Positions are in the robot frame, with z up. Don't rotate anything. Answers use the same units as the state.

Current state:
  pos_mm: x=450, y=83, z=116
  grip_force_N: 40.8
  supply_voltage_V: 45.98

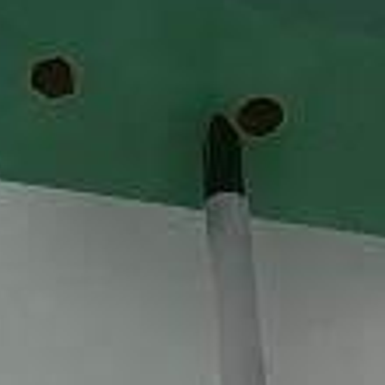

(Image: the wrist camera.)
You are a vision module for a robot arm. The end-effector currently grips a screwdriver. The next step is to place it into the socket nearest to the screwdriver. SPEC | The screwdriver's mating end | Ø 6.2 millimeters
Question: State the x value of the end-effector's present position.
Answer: 450
